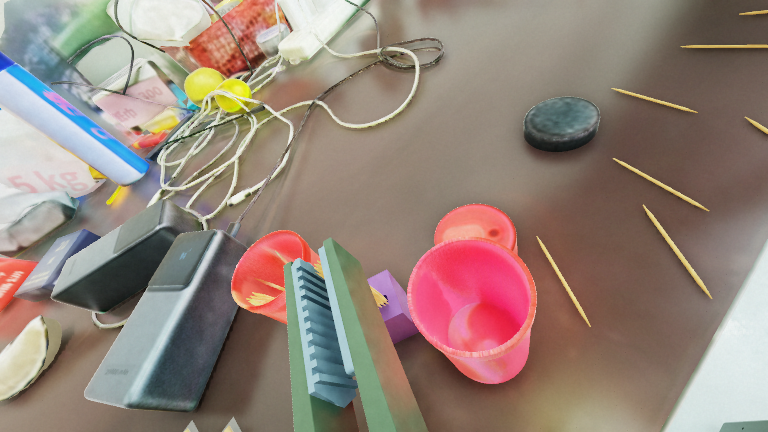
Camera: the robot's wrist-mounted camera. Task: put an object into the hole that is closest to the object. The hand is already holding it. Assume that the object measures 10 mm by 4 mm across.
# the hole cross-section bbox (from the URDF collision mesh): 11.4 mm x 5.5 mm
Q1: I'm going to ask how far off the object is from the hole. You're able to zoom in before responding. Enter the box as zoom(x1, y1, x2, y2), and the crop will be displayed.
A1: zoom(340, 250, 440, 350)
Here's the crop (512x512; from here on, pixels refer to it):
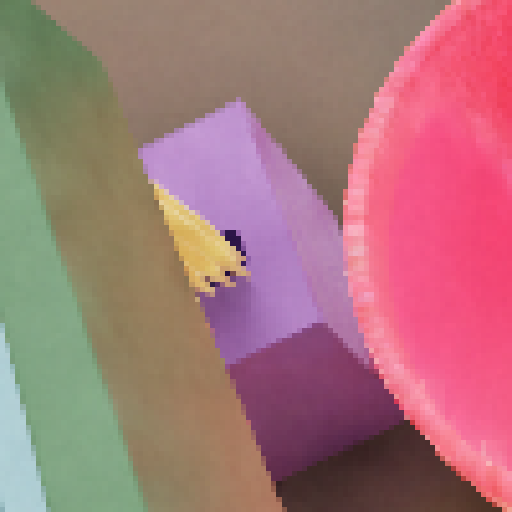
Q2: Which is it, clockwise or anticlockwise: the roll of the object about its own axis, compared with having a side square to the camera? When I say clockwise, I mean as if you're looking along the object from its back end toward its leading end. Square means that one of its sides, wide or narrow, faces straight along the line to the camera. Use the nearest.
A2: clockwise
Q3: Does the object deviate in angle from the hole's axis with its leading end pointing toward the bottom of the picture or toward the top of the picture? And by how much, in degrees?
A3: up, 2°
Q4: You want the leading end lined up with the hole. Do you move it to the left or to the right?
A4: left
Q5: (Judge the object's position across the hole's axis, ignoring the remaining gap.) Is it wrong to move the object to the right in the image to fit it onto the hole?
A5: Yes
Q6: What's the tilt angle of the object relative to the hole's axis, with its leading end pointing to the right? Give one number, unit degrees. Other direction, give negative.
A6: 3
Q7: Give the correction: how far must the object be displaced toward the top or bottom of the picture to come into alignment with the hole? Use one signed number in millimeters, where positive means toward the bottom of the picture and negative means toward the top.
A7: -3.5 mm
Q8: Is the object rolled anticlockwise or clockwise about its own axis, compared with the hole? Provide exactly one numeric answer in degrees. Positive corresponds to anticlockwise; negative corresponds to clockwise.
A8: 1
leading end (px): (214, 286)
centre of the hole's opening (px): (198, 269)
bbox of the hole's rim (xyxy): [146, 226, 251, 313]
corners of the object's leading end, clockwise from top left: (176, 294), (244, 256), (253, 278), (184, 317)
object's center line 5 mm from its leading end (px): (195, 273)
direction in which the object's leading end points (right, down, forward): [0.41, 0.52, 0.75]
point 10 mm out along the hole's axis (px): (163, 237)
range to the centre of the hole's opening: 17.2 cm
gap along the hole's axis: 0.0034 m
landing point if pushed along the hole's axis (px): (225, 297)
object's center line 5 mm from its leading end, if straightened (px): (197, 271)
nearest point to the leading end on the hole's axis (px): (186, 259)
